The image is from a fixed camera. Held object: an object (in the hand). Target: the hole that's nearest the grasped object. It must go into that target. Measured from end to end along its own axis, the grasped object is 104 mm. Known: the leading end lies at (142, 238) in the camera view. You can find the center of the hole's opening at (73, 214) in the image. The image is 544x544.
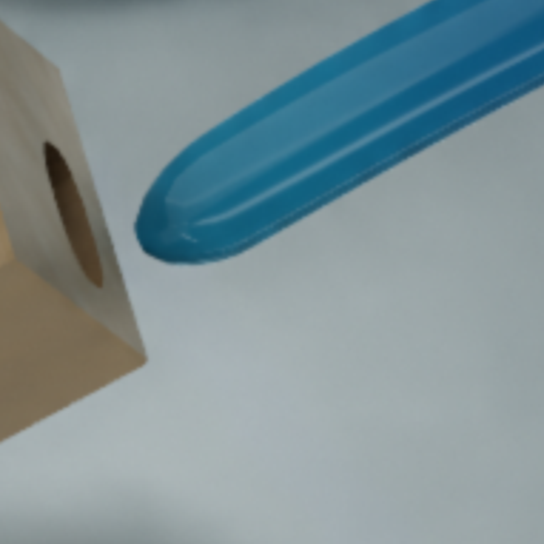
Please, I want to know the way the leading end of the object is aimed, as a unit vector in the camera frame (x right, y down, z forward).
[-0.81, 0.47, 0.35]
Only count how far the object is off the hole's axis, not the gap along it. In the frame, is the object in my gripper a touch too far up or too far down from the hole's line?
down
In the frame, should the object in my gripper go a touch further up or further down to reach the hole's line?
up
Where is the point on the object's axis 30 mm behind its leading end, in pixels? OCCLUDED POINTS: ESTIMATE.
(447, 66)
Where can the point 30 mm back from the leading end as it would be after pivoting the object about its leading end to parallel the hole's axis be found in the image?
(453, 68)
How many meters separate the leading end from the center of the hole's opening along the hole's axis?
0.0018 m
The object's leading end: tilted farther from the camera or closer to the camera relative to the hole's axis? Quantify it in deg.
Farther, 3°
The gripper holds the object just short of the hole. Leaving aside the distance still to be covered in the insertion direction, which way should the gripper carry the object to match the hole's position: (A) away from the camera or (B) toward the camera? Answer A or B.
B
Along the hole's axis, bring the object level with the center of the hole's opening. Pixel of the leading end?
(123, 248)
